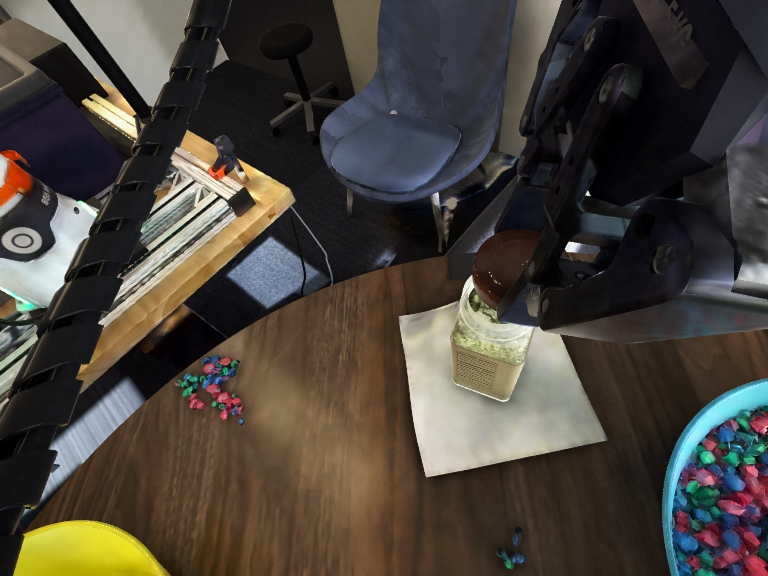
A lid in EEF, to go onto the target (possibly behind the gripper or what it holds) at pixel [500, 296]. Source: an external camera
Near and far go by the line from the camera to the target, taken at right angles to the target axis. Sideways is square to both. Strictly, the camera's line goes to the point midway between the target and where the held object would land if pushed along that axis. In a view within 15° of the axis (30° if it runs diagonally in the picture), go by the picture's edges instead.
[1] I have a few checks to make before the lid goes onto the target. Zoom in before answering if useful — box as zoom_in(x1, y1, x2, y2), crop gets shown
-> zoom_in(430, 210, 600, 380)
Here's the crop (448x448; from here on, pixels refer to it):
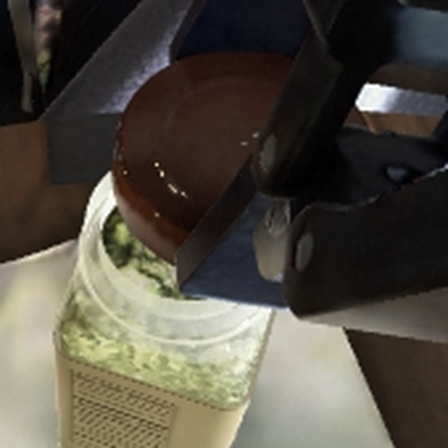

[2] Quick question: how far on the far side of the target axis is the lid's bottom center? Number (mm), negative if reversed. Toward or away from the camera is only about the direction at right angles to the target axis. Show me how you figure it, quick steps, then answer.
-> Bottom at x=232, y=179, target at x=184, y=227
Gap along the axis ≈ 5.4 mm
Pushed straight on, it lands at x=228, y=194
Its miss has a component of 40.4 px away from the camera
Scale that way ≈ 4.38 px/mm
Offset = 40.4 / 4.38 = 9.2 mm
Answer: 9.2

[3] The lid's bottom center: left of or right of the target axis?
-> Right

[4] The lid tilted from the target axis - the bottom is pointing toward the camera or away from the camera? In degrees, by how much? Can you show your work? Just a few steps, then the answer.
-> If it were straight, the lid would be seen about 34° from end-on
It's seen about 33° from end-on
Its top leans 34 - 33 = 1° toward the camera, so its bottom points away from the camera
Answer: Away, 1°
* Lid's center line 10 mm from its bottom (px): x=241, y=150
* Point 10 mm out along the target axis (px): x=189, y=199
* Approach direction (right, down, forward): [0.17, 0.53, 0.83]
